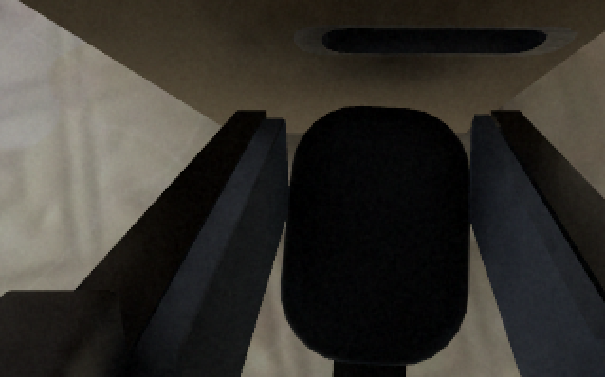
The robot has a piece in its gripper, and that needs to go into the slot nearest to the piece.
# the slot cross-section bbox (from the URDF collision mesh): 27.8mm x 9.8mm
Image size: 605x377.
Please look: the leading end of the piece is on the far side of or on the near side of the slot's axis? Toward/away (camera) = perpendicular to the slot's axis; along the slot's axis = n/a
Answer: Far side

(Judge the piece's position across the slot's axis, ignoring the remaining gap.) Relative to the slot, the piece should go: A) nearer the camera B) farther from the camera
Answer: A

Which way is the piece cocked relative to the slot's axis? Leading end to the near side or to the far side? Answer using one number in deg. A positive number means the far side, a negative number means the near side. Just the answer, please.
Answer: -1

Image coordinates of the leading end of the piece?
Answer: [384, 108]

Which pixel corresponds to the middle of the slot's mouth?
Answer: [433, 42]

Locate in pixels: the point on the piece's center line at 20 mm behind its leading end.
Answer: [376, 241]

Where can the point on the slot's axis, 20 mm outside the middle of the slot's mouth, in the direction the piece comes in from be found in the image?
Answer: [439, 206]

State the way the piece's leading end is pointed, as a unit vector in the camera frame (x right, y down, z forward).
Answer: [0.06, -0.97, 0.24]

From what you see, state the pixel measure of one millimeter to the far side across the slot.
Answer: 2.5

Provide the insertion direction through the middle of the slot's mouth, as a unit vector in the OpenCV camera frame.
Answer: [-0.01, -0.97, 0.25]

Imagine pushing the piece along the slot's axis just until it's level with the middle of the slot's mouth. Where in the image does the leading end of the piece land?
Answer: [384, 77]

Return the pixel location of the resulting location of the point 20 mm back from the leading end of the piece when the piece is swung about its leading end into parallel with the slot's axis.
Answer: [386, 242]

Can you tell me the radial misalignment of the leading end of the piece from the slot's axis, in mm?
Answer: 19.0
